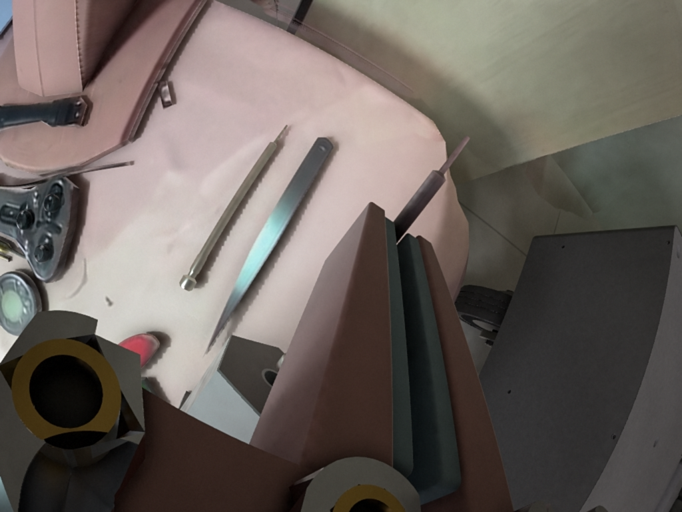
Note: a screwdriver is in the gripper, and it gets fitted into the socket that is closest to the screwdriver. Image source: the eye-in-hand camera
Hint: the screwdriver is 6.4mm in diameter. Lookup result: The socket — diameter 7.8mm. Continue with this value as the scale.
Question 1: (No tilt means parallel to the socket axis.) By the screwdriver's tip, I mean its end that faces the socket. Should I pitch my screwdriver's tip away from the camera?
No.
